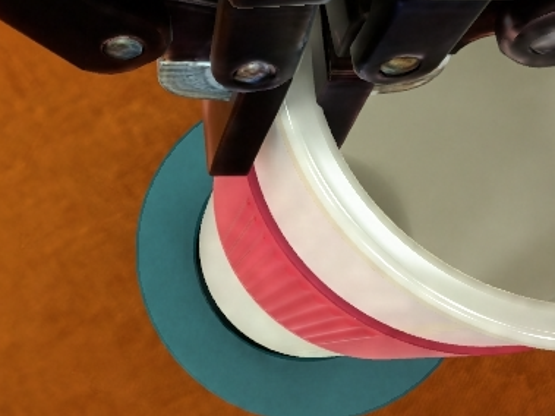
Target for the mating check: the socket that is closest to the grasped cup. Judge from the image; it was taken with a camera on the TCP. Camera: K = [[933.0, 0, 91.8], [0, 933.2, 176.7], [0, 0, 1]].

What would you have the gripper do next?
Tilt the grasped cup's rear end 10 degrees left and 8 degrees down in the image, pivoting on its leading end. Then slide it straight in.
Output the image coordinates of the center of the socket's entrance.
[302, 250]
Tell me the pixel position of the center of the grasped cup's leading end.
[305, 249]
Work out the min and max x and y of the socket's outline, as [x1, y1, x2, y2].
[193, 143, 415, 360]
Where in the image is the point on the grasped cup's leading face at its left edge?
[198, 246]
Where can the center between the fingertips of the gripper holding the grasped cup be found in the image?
[267, 120]
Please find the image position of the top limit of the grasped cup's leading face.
[298, 147]
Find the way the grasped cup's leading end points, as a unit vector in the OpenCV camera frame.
[-0.03, 0.27, 0.96]
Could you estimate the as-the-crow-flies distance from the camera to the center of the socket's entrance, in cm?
31.5 cm
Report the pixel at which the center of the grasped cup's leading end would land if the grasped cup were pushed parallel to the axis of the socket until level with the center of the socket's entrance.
[303, 250]
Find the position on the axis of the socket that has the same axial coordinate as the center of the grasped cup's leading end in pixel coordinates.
[304, 249]
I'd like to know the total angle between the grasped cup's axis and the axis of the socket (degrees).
13
